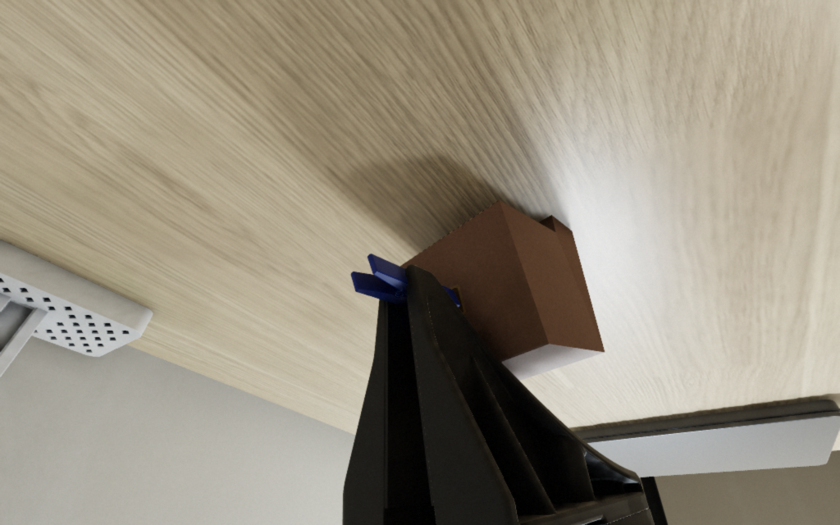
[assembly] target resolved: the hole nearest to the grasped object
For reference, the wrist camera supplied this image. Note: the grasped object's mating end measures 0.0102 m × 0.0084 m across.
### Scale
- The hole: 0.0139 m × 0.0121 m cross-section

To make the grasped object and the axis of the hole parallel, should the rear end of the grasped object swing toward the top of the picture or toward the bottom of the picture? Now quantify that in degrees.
Down, 5°

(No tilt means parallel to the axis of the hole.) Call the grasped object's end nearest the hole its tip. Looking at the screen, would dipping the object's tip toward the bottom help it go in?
No

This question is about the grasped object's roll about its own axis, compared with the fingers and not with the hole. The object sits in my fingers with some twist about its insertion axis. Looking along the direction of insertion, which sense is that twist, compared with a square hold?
Counterclockwise

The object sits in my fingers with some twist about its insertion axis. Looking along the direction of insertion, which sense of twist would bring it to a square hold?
Clockwise

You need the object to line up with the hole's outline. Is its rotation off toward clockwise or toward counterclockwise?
It's off toward counterclockwise.

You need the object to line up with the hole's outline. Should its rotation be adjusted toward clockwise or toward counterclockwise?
It should be adjusted toward clockwise.

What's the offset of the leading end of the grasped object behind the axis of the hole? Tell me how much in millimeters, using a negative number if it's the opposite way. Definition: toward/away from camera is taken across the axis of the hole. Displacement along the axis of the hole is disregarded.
-7

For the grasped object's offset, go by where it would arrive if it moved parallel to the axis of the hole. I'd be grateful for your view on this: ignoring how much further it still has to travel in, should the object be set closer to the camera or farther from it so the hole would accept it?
farther

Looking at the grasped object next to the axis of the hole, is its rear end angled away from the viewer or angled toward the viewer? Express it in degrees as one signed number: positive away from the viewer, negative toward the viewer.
-1
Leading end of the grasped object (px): [449, 304]
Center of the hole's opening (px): [448, 306]
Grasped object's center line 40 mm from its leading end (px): [373, 276]
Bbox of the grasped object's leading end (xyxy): [437, 290, 461, 319]
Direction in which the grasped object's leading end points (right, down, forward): [0.66, 0.30, 0.69]
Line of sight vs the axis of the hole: 41°
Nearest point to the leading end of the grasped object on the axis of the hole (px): [437, 304]
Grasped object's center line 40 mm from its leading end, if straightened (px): [368, 287]
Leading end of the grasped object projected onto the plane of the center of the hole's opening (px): [460, 307]
